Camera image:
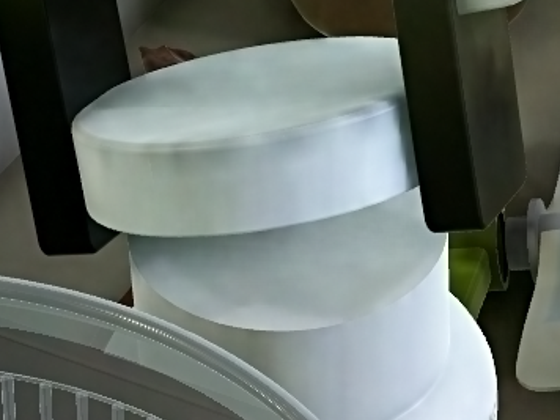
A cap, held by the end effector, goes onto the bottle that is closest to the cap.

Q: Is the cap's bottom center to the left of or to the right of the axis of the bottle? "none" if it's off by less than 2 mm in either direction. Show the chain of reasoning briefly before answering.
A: Bottom at (272, 176), bottle at (287, 226)
Gap along the axis ≈ 11.5 mm
Pushed straight on, it lands at (276, 248)
Its miss has a component of 12.2 px to the left
Scale that way ≈ 7.9 px/mm
Offset = 12.2 / 7.9 = 1.5 mm
Answer: none
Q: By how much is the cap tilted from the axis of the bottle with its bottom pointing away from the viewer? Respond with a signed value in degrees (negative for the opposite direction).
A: -22
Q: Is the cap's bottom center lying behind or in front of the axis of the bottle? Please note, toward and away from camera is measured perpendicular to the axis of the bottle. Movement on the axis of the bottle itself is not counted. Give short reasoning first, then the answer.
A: Bottom at (272, 176), bottle at (287, 226)
Gap along the axis ≈ 11.5 mm
Pushed straight on, it lands at (276, 248)
Its miss has a component of 21.5 px toward the viewer
Scale that way ≈ 4.91 px/mm
Offset = 21.5 / 4.91 = 4.4 mm
Answer: in front
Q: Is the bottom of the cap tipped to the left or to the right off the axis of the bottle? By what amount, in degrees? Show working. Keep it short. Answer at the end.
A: Bottom at (272, 176)
10 mm back along its center line: (259, 99)
If it were straight, that would be at (269, 111)
The difference has a component of 9.7 px to the left
At about 8.18 px/mm, that's 9.7 / 8.18 = 1.2 mm
Its top leans asin(1.2 / 10) = 7° that way, so its bottom points to the right
Answer: right, 7°
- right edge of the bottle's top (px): (448, 218)
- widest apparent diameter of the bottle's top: 316 px
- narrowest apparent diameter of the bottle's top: 195 px
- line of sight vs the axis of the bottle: 52°
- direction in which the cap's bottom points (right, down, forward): [0.17, 0.95, 0.27]
